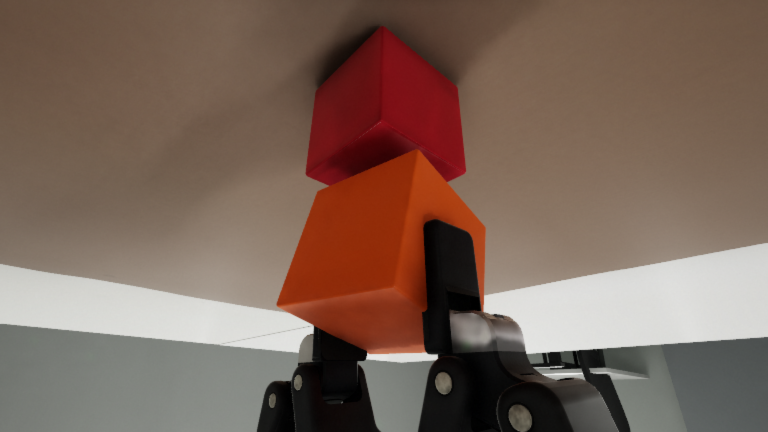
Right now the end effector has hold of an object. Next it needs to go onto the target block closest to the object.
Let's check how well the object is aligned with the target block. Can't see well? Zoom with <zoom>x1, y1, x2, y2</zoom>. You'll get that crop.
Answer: <zoom>240, 60, 560, 380</zoom>
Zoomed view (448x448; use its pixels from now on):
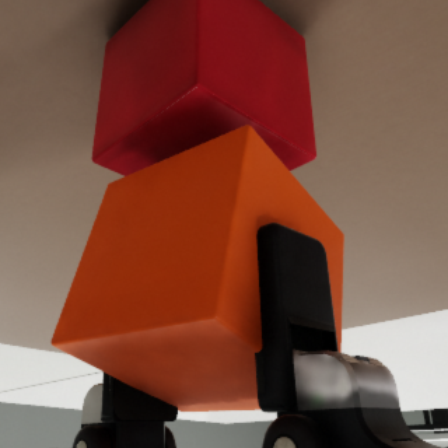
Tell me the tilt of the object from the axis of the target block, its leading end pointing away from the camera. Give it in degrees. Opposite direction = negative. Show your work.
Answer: If it were straight, the object would be seen about 63° from end-on
It's seen about 54° from end-on
Its tail end leans 63 - 54 = 9° nearer to the camera, so its leading end points further from the camera
So: 9
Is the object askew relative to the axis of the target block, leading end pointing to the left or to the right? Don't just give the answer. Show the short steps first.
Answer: Leading end at (226, 208)
30 mm back along its center line: (208, 302)
If it were straight, that would be at (227, 310)
The difference has a component of 19.2 px to the left
At about 3.9 px/mm, that's 19.2 / 3.9 = 4.9 mm
Its tail end leans asin(4.9 / 30) = 9° that way, so its leading end points to the right
So: Right
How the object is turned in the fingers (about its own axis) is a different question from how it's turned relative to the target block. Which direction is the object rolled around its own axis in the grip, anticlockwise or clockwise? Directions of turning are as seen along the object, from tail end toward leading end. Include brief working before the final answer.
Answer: Across its leading end, its midline runs from (163, 228) to (302, 183)
Square in the fingers, that would run from (168, 232) to (297, 178)
So it's rolled about 6° clockwise
So: Clockwise
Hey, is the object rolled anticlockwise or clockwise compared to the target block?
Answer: Clockwise
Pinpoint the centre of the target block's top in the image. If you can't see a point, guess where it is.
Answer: (203, 161)
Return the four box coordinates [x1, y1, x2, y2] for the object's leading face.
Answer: [107, 121, 345, 266]
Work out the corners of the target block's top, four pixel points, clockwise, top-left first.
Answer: (88, 163), (196, 83), (319, 159), (207, 213)
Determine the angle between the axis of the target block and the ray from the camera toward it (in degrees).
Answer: 58°
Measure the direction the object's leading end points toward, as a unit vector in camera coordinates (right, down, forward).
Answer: [0.18, -0.80, 0.57]
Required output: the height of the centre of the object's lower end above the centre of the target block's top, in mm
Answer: 15.0 mm
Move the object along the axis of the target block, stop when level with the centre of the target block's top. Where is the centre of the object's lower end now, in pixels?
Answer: (225, 163)
